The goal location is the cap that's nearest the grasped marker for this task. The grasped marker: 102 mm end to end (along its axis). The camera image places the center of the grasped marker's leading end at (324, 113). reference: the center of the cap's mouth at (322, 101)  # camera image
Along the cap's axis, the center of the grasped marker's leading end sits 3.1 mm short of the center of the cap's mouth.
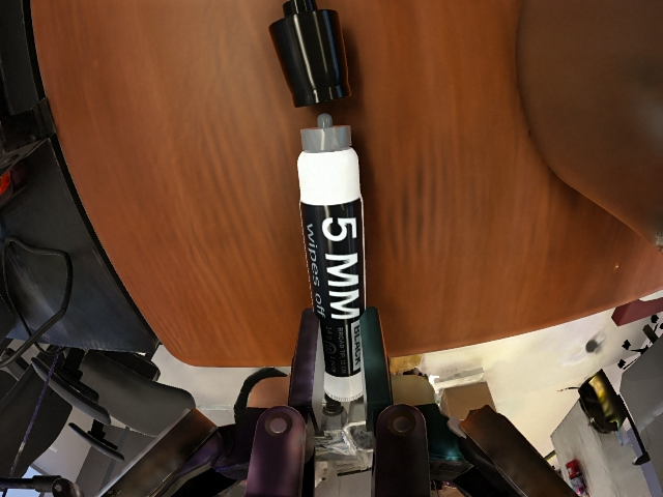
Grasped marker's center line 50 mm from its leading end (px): (337, 279)
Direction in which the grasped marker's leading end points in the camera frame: [-0.08, -0.90, -0.43]
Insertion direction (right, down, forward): [-0.21, -0.84, -0.50]
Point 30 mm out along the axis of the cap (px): (345, 202)
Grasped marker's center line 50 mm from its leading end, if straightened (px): (358, 269)
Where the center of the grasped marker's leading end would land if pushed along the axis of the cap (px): (321, 101)
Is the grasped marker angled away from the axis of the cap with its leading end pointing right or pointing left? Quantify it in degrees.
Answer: Right, 8°
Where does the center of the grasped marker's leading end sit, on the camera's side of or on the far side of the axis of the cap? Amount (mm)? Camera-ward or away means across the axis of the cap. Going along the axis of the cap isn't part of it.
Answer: Can't tell exactly from this view: somewhere between 21 mm to the camera's side and 2 mm to the far side. I'd look again from closer, or from another side.
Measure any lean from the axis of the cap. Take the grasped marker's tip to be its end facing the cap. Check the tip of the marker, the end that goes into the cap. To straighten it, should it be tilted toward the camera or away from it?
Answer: Toward the camera
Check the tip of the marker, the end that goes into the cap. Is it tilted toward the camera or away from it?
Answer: Away from it
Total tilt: 10°
